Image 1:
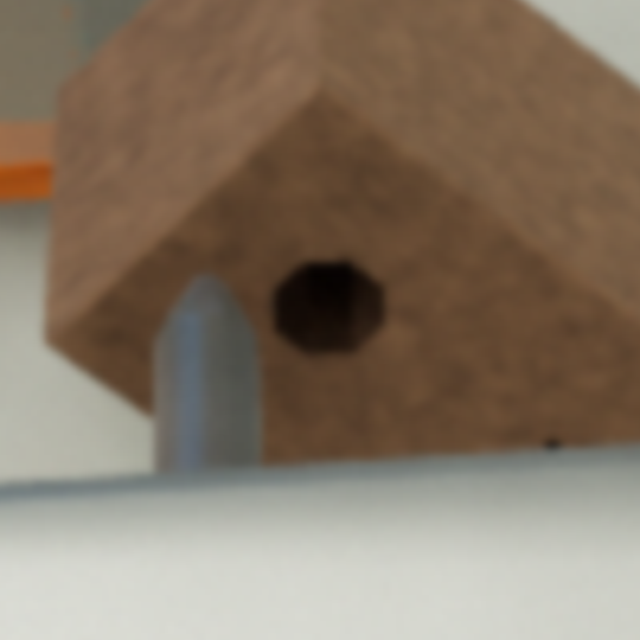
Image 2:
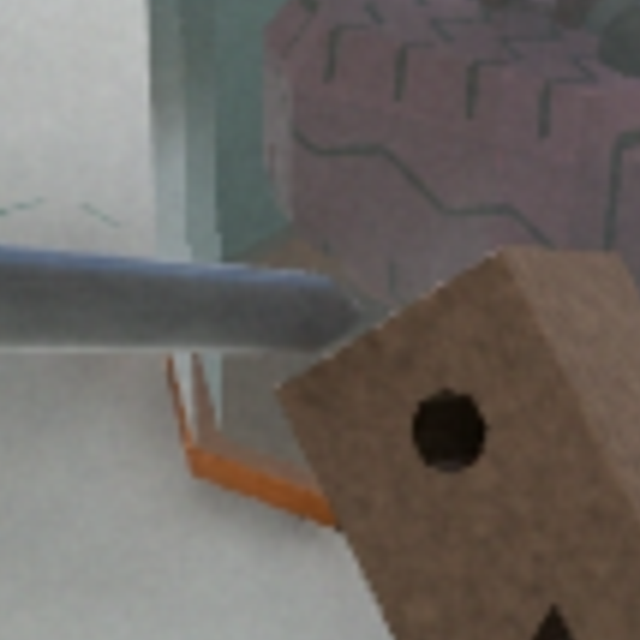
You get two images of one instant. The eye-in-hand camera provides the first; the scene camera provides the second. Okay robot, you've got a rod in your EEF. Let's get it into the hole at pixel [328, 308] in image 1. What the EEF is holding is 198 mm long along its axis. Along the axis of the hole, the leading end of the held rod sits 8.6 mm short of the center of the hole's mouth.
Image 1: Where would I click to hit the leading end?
[206, 286]
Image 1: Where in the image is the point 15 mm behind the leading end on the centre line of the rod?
[207, 435]
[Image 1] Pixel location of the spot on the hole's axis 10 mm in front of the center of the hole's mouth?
[330, 408]
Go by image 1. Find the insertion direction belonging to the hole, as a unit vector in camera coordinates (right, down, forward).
[-0.01, -0.43, 0.90]
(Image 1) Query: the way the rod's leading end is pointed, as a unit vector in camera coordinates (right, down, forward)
[-0.03, -0.39, 0.92]
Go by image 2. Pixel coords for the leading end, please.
[353, 315]
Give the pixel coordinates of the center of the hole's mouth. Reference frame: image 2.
[448, 431]
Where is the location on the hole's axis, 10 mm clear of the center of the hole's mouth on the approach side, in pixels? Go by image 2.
[393, 440]
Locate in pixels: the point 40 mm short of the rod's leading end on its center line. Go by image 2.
[35, 298]
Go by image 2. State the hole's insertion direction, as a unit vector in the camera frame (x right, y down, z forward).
[0.37, -0.03, 0.93]
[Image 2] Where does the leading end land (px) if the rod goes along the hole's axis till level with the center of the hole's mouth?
[402, 314]
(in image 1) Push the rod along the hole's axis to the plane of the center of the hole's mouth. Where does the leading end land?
[207, 202]
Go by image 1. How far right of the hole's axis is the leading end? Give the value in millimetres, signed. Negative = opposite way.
-7.4
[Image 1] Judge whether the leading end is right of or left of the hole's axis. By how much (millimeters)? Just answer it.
Left, 7.4 mm
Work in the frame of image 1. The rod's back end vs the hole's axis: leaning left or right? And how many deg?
Right, 1°
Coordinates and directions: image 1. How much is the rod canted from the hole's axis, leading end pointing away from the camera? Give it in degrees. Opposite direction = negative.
+2
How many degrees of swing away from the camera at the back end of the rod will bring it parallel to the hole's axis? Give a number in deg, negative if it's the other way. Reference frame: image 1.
+2
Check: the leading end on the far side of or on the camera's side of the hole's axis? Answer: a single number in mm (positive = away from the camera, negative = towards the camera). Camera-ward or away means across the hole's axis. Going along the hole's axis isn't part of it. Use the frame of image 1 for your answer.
-8.1
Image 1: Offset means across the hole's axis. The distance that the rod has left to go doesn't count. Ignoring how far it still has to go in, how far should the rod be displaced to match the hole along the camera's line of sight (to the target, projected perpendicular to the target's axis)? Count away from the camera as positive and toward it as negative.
+8.1 mm
